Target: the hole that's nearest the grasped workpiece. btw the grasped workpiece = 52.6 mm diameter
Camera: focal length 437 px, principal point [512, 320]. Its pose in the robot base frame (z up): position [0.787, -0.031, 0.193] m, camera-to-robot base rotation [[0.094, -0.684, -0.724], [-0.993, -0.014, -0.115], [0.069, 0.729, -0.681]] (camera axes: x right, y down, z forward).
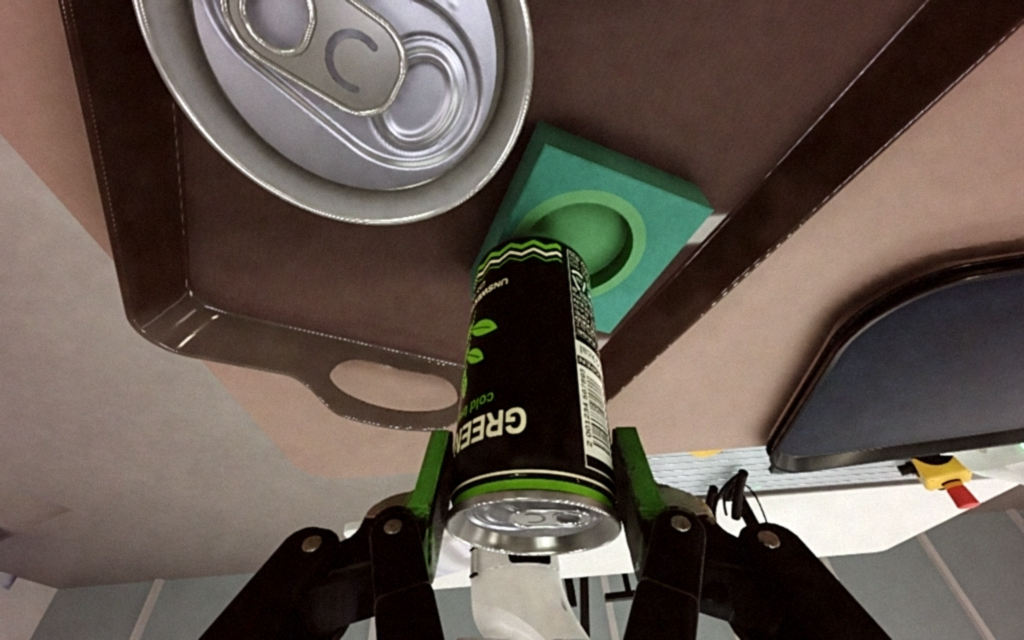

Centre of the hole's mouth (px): [576, 252]
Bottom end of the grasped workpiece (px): [531, 268]
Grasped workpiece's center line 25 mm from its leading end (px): [532, 305]
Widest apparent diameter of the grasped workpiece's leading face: 90 px
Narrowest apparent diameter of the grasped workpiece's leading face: 69 px
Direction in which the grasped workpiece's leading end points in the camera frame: [0.03, -0.74, 0.67]
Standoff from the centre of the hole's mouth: 5 mm
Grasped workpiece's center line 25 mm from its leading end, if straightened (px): [537, 304]
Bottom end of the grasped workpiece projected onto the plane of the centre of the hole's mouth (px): [530, 261]
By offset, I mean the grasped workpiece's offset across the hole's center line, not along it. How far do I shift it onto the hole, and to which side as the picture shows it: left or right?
23 mm to the right
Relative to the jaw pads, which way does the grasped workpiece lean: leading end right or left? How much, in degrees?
1° right
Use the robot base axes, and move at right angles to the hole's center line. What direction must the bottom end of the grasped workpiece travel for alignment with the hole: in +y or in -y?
-y
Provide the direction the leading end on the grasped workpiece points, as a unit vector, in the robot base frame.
[0.02, -0.10, -1.00]
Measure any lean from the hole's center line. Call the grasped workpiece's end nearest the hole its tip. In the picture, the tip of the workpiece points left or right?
right
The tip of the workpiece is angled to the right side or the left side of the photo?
It is angled to the right side.
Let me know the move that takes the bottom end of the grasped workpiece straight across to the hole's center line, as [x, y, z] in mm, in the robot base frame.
[6.9, -21.5, 0.0]
